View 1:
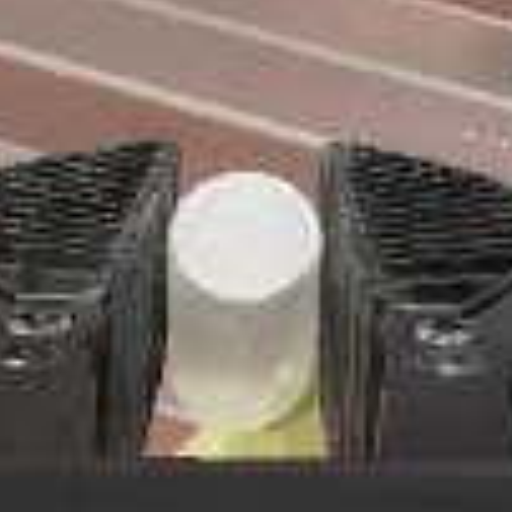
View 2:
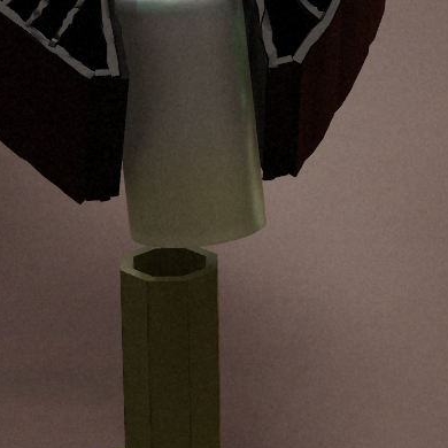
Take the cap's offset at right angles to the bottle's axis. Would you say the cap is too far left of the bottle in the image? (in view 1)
Yes
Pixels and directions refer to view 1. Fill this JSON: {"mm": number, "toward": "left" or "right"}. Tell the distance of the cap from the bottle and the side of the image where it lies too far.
{"mm": 3.4, "toward": "left"}
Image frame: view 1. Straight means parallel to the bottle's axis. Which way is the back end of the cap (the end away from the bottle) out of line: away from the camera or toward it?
Toward it
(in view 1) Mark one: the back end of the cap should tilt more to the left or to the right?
left
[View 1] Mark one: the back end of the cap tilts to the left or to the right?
right
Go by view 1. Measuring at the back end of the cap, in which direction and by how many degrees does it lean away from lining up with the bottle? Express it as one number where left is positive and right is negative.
-3°
